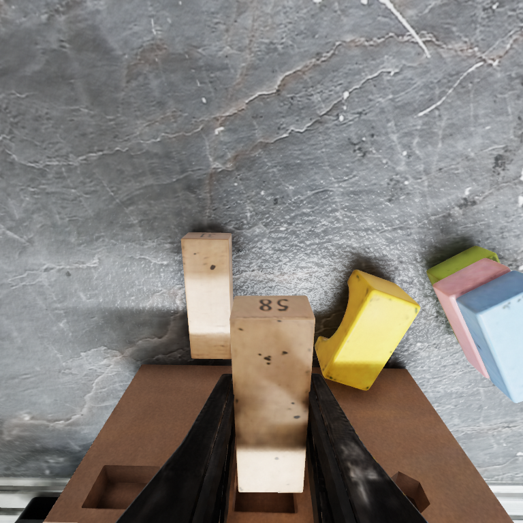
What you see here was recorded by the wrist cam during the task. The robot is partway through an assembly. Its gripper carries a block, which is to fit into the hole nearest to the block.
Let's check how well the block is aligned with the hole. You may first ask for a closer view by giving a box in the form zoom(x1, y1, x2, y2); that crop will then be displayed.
zoom(90, 203, 410, 523)
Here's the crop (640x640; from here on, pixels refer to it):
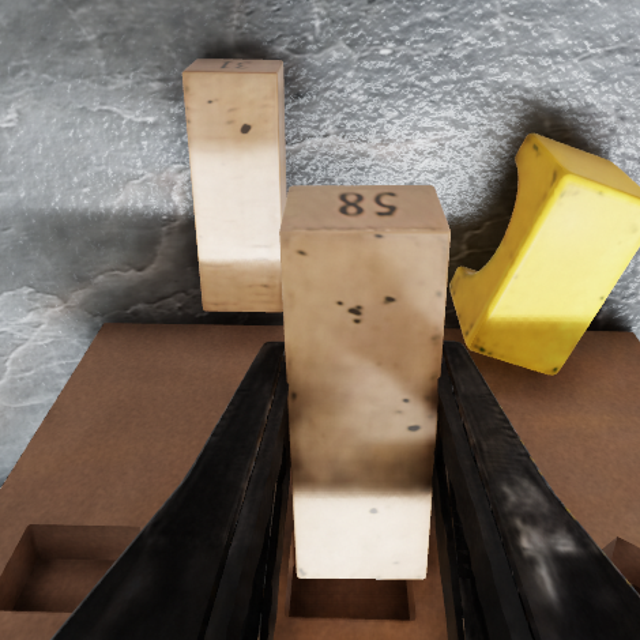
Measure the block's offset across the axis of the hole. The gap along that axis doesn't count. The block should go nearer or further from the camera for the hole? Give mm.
Further, 1.0 mm.
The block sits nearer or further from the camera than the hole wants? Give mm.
Nearer, 1.0 mm.
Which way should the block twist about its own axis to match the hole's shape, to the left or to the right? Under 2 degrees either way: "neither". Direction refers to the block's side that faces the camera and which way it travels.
neither
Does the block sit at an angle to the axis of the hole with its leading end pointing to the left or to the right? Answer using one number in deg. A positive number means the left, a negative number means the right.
-1
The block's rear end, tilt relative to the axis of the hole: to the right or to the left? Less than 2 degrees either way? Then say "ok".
ok
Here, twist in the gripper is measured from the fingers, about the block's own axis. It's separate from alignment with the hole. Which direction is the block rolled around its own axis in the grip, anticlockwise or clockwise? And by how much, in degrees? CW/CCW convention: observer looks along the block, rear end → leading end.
Anticlockwise, 1 degree
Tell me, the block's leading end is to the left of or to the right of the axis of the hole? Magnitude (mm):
Right, 1.9 mm
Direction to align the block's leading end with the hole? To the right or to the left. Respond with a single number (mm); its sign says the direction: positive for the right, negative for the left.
-1.9
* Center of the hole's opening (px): [350, 572]
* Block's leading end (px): [360, 538]
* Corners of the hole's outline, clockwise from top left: [292, 529], [408, 532], [416, 620], [283, 617]
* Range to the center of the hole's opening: 14.6 cm
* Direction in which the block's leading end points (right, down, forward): [0.00, 0.94, 0.33]
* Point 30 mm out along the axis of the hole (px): [352, 469]
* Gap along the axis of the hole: 12.1 mm
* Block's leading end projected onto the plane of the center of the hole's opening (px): [359, 578]
